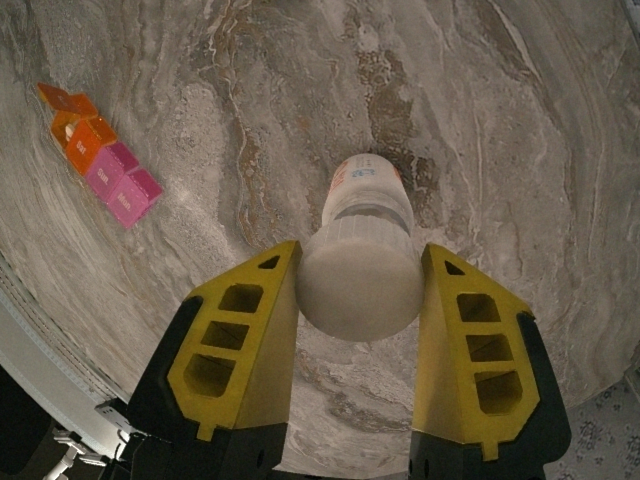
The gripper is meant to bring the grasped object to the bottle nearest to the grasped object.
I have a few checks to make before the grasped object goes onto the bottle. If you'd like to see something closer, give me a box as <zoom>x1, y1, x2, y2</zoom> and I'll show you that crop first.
<zoom>290, 150, 470, 330</zoom>
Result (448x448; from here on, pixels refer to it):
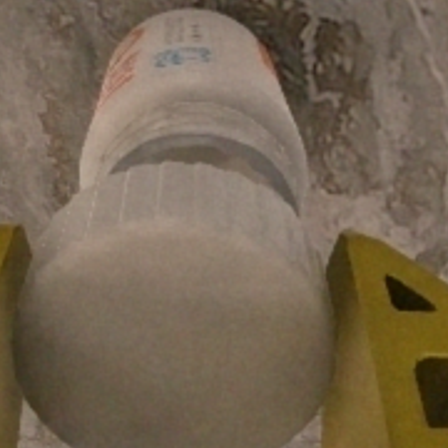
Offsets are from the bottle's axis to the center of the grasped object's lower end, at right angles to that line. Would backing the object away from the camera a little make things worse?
No
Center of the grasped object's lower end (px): [176, 299]
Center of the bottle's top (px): [195, 233]
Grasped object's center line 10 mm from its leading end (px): [174, 341]
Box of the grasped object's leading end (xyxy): [29, 160, 325, 412]
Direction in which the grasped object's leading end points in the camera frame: [0.14, -0.46, 0.88]
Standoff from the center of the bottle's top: 23.3 mm
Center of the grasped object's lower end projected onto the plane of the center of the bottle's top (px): [178, 221]
